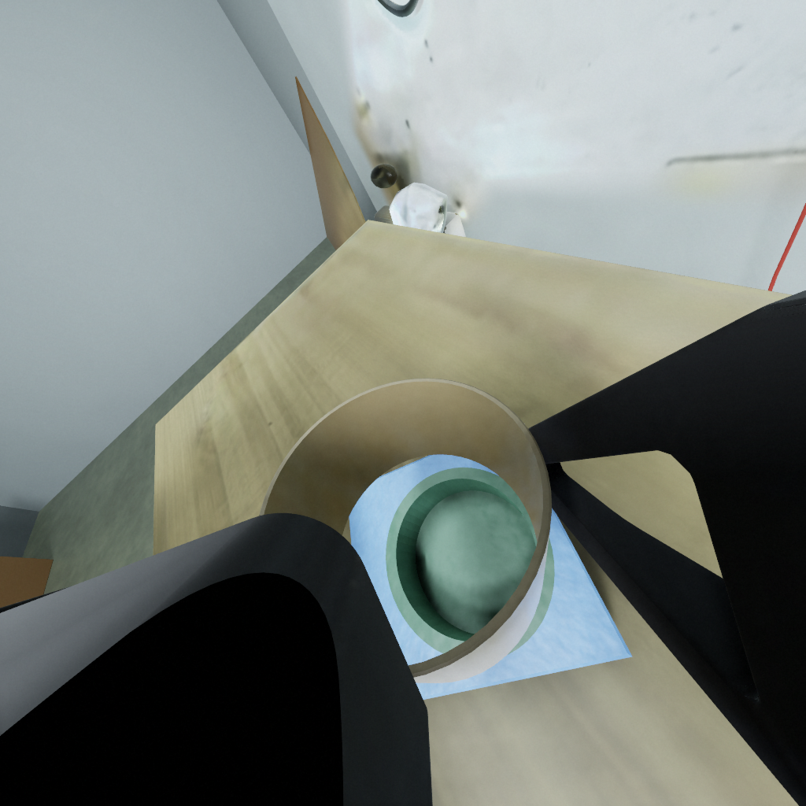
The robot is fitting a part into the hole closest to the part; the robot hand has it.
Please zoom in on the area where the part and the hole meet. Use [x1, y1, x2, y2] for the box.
[310, 380, 690, 760]
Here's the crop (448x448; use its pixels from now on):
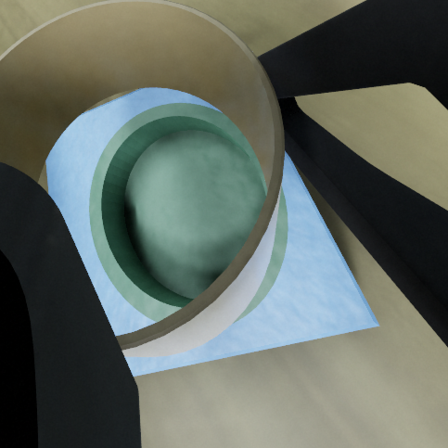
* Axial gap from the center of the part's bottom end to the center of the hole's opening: 62.6 mm

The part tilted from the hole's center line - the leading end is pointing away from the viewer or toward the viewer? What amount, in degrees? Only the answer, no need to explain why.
4° away

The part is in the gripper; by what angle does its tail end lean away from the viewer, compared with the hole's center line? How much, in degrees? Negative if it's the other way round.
-4
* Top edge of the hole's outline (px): (194, 117)
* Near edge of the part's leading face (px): (274, 239)

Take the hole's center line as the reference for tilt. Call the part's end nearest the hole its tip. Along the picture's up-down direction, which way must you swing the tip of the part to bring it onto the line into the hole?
Upward

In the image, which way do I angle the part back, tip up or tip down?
Tip up
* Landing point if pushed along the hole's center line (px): (191, 206)
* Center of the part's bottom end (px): (140, 187)
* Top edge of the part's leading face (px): (175, 86)
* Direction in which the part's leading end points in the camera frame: [0.30, 0.67, 0.68]
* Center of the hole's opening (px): (175, 199)
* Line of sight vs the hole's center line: 18°
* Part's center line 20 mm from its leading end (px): (124, 163)

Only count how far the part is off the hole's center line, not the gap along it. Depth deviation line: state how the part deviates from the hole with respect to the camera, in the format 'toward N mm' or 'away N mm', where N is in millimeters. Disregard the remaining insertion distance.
toward 7.6 mm

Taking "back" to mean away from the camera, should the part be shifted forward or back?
back

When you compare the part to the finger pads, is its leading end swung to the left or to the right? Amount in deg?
1° left
